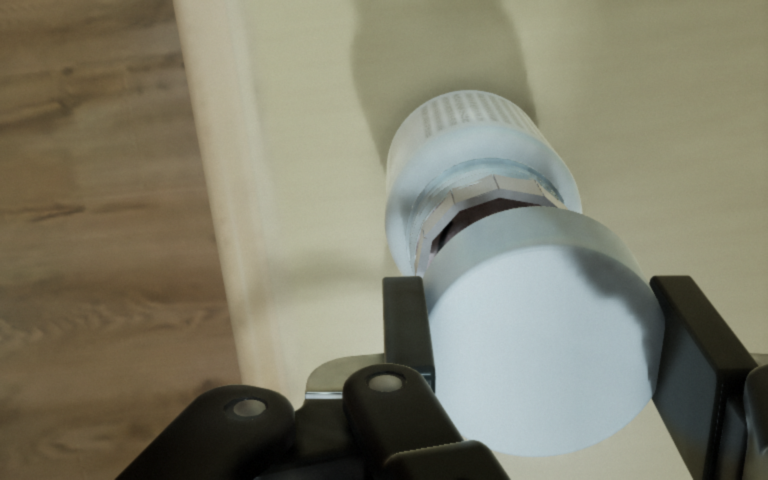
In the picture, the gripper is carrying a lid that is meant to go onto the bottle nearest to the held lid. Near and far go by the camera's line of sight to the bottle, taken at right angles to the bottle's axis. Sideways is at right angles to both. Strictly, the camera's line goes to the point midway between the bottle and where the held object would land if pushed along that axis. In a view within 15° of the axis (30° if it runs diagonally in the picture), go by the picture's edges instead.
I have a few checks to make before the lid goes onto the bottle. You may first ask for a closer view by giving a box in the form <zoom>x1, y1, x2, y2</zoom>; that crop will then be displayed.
<zoom>330, 110, 690, 470</zoom>
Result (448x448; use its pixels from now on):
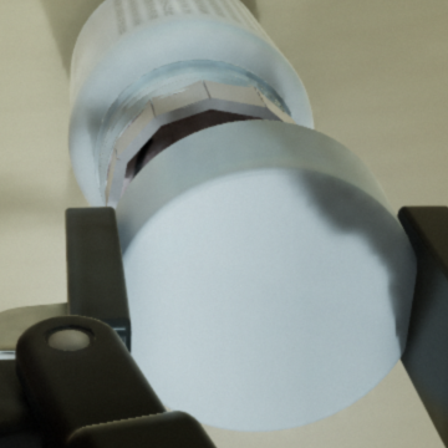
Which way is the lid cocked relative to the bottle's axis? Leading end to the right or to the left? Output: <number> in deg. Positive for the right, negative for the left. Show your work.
Leading end at (249, 250)
10 mm back along its center line: (258, 284)
If it were straight, that would be at (259, 277)
The difference has a component of 2.9 px to the left
At about 6.88 px/mm, that's 2.9 / 6.88 = 0.4 mm
Its rear end leans asin(0.4 / 10) = 2° that way, so its leading end points to the right
=> 2
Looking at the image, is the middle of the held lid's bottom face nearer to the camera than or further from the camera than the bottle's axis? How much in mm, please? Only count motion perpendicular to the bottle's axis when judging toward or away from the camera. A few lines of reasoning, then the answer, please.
Leading end at (249, 250), bottle at (215, 201)
Gap along the axis ≈ 25.4 mm
Pushed straight on, it lands at (228, 194)
Its miss has a component of 3.0 px nearer to the camera
Scale that way ≈ 5.3 px/mm
Offset = 3.0 / 5.3 = 0.6 mm
=> Nearer, 0.6 mm
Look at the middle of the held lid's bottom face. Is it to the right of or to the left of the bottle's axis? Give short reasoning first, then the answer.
Leading end at (249, 250), bottle at (215, 201)
Gap along the axis ≈ 25.4 mm
Pushed straight on, it lands at (228, 194)
Its miss has a component of 14.1 px to the right
Scale that way ≈ 5.72 px/mm
Offset = 14.1 / 5.72 = 2.5 mm
=> Right
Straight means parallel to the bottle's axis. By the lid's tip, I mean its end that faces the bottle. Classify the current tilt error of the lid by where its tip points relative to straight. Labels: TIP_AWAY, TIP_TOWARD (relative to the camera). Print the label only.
TIP_TOWARD
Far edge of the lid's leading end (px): (289, 362)
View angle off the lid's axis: 30°
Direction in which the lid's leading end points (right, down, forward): [0.01, -0.42, 0.91]
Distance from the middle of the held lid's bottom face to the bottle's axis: 2.5 mm
